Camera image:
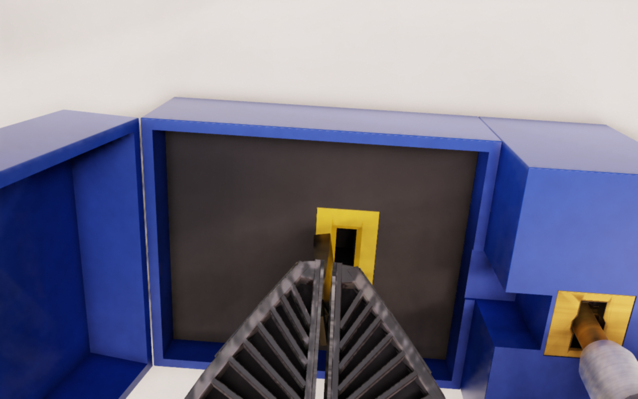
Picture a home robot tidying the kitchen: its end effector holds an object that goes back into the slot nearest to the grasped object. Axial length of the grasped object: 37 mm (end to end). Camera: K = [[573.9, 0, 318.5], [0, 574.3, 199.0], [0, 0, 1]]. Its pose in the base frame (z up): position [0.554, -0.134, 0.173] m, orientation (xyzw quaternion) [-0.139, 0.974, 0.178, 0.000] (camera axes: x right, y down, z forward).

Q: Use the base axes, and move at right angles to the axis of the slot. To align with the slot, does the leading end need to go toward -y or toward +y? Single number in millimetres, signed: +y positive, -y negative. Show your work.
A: Move to the right ≈ 5.7 mm, along [-0.97, -0.23, 0.00]
Move further from the camera ≈ 4.9 mm, along [-0.23, 0.97, 0.00]
y: 5.7 × -0.23 + 4.9 × 0.97 = 3.4 mm
Final answer: 3.4

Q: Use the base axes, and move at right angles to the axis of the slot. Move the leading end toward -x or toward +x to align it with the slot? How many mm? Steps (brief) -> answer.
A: Move to the right ≈ 5.7 mm, along [-0.97, -0.23, 0.00]
Move further from the camera ≈ 4.9 mm, along [-0.23, 0.97, 0.00]
x: 5.7 × -0.97 + 4.9 × -0.23 = -6.7 mm
Final answer: 6.7 mm -x

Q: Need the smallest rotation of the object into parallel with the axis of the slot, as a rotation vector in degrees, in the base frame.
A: [-1, 1, 0]

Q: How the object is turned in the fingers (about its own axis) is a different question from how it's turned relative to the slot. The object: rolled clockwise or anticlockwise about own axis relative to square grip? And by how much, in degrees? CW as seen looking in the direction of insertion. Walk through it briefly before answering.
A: Across its leading end, its midline runs from (316, 254) to (332, 252)
Square in the fingers, that would run from (316, 252) to (332, 253)
So it's rolled about 10° anticlockwise
Final answer: 10 deg anticlockwise

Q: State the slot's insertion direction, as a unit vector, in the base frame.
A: [0.00, 0.00, -1.00]

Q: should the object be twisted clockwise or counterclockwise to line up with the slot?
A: clockwise

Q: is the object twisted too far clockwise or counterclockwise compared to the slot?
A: counterclockwise

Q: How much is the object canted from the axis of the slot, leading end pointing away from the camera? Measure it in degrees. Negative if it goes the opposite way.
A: 0

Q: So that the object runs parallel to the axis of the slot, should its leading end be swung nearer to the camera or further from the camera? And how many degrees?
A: 0 deg

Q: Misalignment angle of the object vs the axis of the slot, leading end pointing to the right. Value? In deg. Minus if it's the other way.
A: -1

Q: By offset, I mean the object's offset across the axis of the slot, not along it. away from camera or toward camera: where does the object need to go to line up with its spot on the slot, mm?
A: away from camera, 4.9 mm

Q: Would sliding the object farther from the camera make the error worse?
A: No

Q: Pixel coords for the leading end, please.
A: (324, 253)

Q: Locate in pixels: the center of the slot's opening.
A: (345, 250)

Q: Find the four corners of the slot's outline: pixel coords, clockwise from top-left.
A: (333, 226), (360, 228), (356, 274), (330, 272)

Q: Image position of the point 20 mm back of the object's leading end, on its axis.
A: (323, 290)

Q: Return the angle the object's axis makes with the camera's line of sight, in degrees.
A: 25

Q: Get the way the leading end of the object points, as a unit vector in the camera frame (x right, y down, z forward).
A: [0.02, -0.34, 0.94]

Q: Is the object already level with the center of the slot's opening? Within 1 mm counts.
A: No

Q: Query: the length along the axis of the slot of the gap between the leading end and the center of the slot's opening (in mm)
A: 12.7

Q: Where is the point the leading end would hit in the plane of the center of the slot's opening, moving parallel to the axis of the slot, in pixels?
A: (326, 234)
